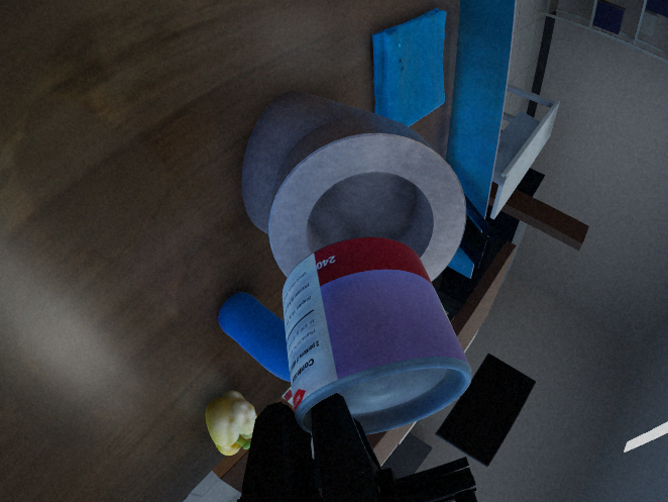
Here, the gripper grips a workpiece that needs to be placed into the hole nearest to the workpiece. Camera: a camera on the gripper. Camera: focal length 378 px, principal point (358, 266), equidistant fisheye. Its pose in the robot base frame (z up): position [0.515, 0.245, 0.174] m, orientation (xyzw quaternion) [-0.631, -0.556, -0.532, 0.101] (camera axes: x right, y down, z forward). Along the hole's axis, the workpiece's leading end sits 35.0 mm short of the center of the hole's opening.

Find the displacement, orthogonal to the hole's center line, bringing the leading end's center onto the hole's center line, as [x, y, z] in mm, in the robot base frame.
[-9.0, 8.5, 8.4]
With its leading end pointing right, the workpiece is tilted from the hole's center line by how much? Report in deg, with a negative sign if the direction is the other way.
-2
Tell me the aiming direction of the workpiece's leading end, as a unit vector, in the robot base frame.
[-0.20, 0.60, -0.78]
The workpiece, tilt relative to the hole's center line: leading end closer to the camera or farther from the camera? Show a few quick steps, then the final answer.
Leading end at (354, 288)
50 mm back along its center line: (383, 393)
If it were straight, that would be at (373, 379)
The difference has a component of 18.6 px farther from the camera
At about 1.58 px/mm, that's 18.6 / 1.58 = 11.8 mm
Its rear end leans asin(11.8 / 50) = 14° that way, so its leading end points closer to the camera
So: closer
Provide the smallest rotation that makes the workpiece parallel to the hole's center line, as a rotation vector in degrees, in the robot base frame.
[7, -8, -8]
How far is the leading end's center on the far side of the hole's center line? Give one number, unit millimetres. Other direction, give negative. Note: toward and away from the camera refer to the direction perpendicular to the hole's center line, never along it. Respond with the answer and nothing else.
3.5
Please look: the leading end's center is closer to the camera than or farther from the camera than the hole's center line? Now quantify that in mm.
farther, 3.5 mm
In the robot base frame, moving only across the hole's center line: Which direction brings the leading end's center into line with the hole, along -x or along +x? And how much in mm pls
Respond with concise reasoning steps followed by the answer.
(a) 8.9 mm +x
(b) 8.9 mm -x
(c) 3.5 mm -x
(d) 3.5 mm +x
Move right ≈ 14.5 mm, along [-0.39, 0.65, 0.65]
Move farther from the camera ≈ -3.5 mm, along [0.92, 0.28, 0.28]
x: 14.5 × -0.39 + -3.5 × 0.92 = -8.9 mm
So: b
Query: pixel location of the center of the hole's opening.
(371, 232)
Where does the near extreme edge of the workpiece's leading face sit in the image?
(339, 240)
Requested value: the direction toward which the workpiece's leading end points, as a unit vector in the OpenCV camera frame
[-0.22, -0.74, 0.64]
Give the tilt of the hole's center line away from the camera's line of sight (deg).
32°
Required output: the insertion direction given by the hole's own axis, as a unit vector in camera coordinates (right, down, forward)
[-0.14, -0.58, 0.80]
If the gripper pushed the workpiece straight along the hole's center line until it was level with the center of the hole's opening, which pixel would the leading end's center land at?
(345, 245)
